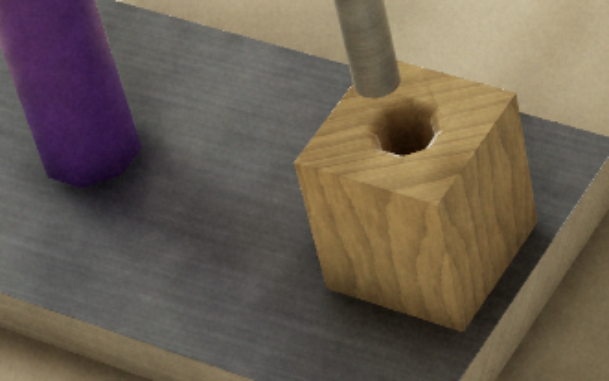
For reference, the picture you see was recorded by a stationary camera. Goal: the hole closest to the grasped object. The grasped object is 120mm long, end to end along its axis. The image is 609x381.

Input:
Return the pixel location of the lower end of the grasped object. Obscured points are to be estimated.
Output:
[377, 84]
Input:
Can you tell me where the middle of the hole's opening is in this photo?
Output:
[405, 127]
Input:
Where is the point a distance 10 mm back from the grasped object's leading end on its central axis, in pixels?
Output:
[368, 42]
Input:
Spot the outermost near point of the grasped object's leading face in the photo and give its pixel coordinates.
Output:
[381, 100]
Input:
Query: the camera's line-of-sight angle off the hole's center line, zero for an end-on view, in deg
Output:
46
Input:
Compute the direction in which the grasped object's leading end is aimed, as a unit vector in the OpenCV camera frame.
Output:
[0.19, 0.64, 0.74]
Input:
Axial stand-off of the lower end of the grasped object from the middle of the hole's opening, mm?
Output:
10.2 mm
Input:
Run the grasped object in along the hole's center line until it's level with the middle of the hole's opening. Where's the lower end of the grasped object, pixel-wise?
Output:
[386, 125]
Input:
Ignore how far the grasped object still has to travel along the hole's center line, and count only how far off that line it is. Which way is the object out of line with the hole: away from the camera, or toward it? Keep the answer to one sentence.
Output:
It is out of line away from the camera.
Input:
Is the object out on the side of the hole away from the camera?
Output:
Yes
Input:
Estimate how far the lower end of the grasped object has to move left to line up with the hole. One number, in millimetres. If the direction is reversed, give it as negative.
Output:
-3.1
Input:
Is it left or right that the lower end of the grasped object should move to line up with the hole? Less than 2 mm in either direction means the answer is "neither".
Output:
right
